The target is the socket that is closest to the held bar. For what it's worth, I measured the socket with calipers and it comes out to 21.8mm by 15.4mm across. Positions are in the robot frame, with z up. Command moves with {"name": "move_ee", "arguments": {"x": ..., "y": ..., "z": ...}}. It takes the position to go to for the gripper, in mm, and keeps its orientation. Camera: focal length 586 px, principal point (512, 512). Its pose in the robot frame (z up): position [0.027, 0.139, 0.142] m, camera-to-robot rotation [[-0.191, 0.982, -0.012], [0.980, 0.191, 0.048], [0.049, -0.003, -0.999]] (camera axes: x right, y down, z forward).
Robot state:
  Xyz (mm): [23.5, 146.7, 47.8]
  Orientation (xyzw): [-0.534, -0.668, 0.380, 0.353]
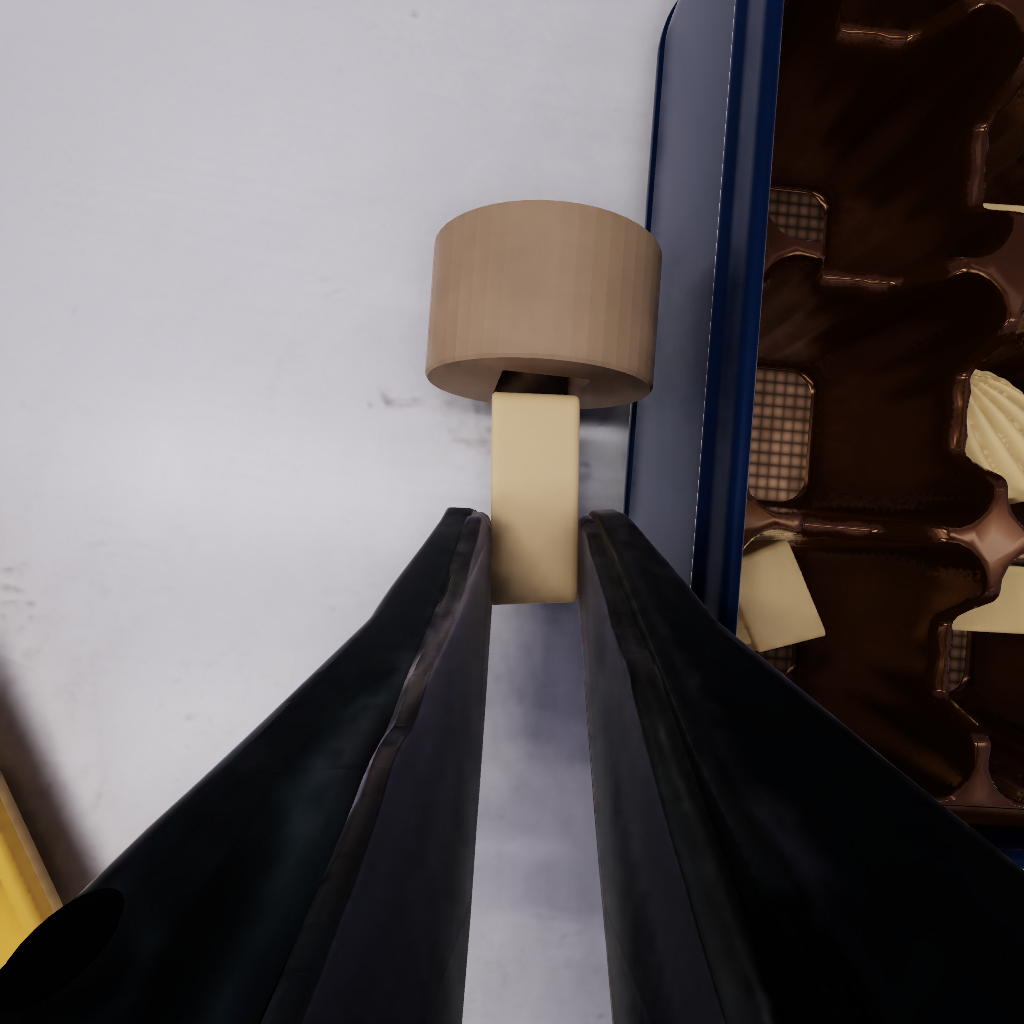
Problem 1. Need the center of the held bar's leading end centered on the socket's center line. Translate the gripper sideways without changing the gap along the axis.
{"name": "move_ee", "arguments": {"x": 23.5, "y": 147.0, "z": 43.9}}
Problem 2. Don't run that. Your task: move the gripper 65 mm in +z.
{"name": "move_ee", "arguments": {"x": 23.5, "y": 146.7, "z": 112.8}}
